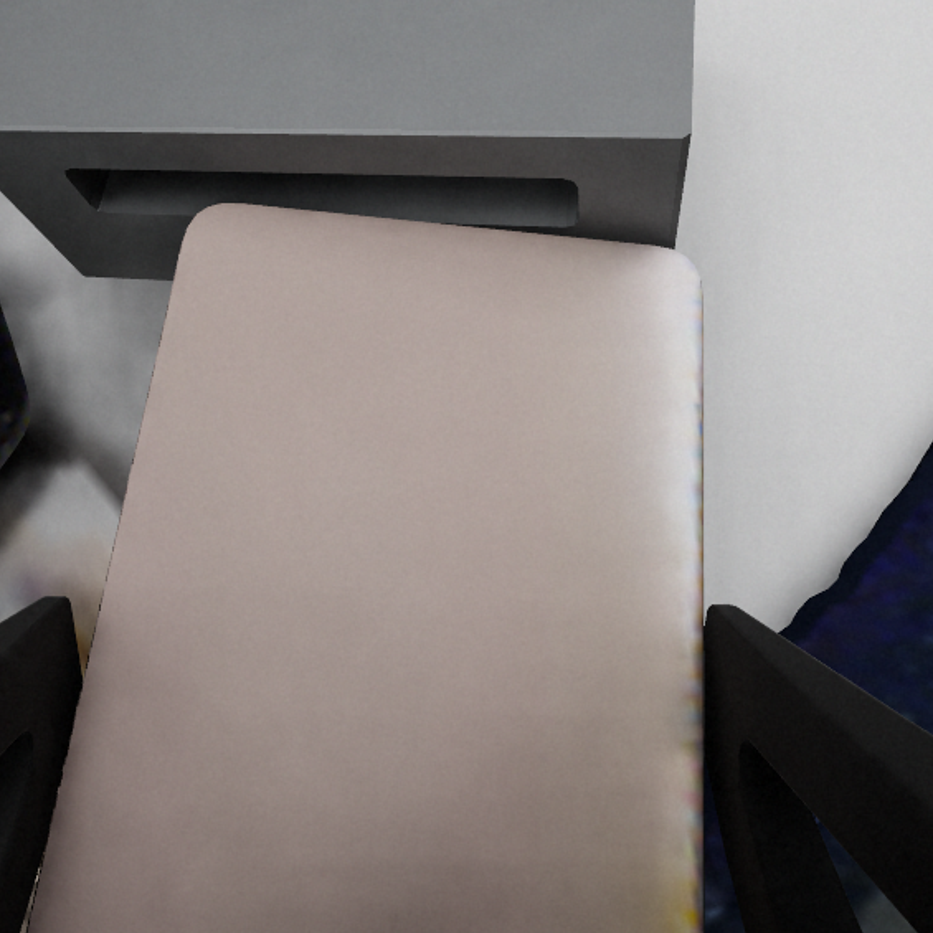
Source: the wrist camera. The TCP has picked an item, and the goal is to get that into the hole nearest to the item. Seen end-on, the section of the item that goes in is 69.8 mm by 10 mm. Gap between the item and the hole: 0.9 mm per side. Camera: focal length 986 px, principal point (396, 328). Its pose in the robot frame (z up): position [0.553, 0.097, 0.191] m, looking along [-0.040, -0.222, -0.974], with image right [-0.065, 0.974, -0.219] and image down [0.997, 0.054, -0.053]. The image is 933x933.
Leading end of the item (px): (443, 235)
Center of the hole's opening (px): (313, 197)
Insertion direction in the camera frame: [0.14, -0.90, 0.40]
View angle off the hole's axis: 60°
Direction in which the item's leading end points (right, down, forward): [0.12, -0.92, 0.38]
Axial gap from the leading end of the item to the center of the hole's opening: 1 mm
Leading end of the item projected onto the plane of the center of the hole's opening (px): (445, 226)
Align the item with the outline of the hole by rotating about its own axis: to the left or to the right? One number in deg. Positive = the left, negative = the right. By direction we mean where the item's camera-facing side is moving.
10
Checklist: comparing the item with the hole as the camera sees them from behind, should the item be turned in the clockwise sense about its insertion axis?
No
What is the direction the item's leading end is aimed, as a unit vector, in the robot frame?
[-0.94, -0.02, -0.35]
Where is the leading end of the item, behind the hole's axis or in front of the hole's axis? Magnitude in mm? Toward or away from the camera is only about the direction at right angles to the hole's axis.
2 mm behind
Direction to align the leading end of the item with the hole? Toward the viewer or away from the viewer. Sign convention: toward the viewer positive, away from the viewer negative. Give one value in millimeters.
2
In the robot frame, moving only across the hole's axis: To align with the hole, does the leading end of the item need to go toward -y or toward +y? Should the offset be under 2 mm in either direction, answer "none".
-y
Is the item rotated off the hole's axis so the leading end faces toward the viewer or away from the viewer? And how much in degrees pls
1° toward
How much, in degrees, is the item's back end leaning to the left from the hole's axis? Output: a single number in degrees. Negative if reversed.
-1
